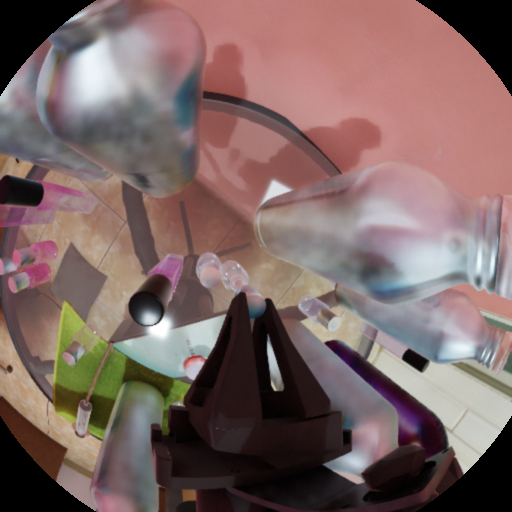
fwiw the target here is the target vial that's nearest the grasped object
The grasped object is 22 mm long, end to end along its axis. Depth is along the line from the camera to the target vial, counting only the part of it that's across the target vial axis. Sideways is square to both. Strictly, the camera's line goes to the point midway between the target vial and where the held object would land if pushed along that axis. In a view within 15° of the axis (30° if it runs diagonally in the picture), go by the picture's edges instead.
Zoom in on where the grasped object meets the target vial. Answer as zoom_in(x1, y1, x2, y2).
zoom_in(200, 240, 300, 340)
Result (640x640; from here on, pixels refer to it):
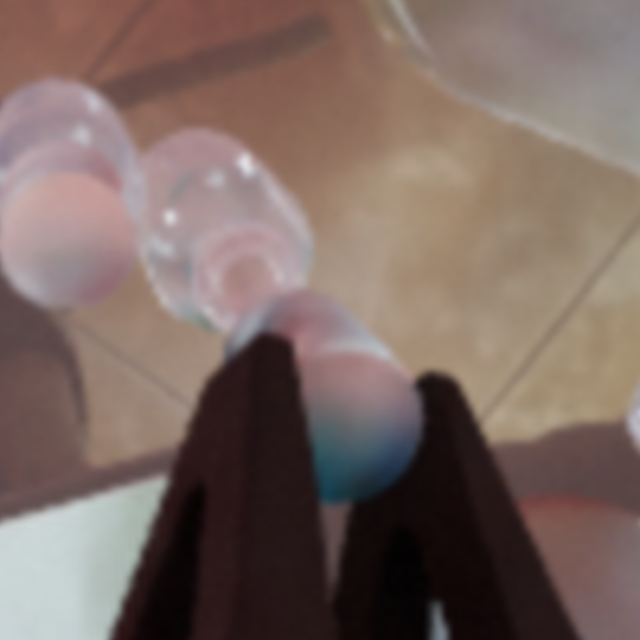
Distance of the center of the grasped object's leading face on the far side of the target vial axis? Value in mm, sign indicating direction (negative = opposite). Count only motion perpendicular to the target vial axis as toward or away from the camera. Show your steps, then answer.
Leading end at (295, 360), target vial at (252, 288)
Gap along the axis ≈ 19.4 mm
Pushed straight on, it lands at (263, 309)
Its miss has a component of 24.0 px to the far side
Scale that way ≈ 7.44 px/mm
Offset = 24.0 / 7.44 = 3.2 mm
Final answer: 3.2
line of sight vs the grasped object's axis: 22°
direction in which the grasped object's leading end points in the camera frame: [-0.26, -0.13, 0.96]
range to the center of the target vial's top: 16.8 cm
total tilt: 1°
